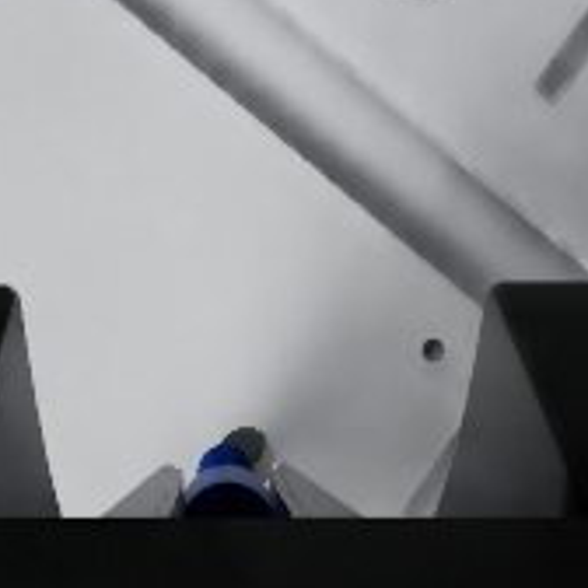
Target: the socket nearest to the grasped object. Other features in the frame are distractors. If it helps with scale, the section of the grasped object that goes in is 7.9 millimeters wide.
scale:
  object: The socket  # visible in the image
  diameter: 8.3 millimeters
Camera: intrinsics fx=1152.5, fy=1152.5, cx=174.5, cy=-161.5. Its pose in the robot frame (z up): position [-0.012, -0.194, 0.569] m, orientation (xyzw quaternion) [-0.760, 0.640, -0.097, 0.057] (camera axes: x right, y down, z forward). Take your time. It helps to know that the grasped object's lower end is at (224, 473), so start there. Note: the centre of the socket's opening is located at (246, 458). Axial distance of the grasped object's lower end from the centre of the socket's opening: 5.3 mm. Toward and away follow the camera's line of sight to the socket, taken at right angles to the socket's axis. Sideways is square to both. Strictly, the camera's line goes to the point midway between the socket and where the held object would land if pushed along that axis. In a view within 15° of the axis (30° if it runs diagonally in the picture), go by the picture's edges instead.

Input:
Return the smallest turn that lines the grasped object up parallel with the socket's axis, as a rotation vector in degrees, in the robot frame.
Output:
[6, -1, 0]

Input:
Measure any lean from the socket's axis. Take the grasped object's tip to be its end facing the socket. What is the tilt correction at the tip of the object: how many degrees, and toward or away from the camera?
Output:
4° toward the camera

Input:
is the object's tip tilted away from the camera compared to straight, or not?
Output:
yes

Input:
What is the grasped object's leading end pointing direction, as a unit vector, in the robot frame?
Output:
[-0.02, -0.11, -0.99]

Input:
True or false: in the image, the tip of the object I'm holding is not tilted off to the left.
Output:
True

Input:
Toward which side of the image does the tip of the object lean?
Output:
Right

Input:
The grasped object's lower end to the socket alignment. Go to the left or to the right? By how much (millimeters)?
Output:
3.7 mm right

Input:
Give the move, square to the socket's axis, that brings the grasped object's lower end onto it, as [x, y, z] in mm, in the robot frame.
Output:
[0.9, -3.7, 0.0]

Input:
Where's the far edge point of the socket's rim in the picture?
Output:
(258, 487)

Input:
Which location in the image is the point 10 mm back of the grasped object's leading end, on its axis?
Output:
(225, 494)

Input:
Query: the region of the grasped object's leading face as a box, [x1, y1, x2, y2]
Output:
[196, 442, 252, 504]

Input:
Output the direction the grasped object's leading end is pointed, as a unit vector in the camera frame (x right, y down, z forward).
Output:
[0.03, 0.25, 0.97]

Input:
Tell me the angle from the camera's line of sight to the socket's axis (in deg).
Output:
18

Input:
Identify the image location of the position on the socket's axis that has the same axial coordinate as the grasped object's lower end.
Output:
(251, 470)

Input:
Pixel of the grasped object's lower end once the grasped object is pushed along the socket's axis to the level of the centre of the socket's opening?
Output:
(220, 461)

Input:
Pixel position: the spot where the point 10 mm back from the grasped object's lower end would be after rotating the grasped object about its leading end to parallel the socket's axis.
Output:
(233, 497)
